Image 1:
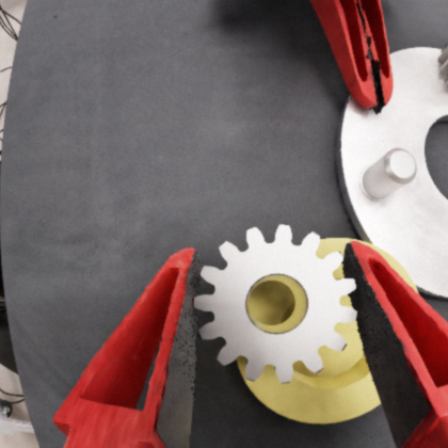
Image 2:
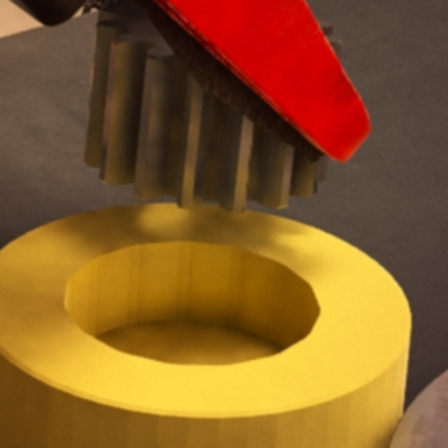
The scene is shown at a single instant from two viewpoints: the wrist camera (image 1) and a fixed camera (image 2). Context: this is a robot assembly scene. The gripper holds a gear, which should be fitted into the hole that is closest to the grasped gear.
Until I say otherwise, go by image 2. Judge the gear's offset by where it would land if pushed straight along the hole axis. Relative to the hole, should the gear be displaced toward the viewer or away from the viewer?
Toward the viewer
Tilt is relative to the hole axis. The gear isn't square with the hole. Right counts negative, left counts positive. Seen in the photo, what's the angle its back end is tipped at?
-2°
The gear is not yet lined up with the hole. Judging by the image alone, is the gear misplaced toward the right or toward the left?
Toward the right
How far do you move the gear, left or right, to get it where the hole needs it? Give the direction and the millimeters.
0.7 mm left
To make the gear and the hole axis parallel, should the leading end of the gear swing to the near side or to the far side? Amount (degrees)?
Far side, 5°
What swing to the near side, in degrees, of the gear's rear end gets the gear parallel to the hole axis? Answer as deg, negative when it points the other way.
5
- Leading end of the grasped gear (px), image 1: (271, 302)
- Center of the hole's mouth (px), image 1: (336, 335)
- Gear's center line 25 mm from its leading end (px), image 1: (276, 303)
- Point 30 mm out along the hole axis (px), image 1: (367, 351)
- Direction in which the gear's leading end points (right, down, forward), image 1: [0.01, 0.45, 0.89]
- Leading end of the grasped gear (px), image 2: (204, 167)
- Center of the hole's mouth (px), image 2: (191, 301)
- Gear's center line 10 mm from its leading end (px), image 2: (209, 113)
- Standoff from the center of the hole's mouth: 10.9 mm
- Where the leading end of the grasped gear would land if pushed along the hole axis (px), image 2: (200, 222)
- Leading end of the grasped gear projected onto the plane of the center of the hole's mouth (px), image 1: (268, 300)
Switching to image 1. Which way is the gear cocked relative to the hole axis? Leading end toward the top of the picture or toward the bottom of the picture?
Down
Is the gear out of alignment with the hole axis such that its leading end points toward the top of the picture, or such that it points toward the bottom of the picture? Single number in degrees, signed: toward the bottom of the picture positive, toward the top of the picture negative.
5
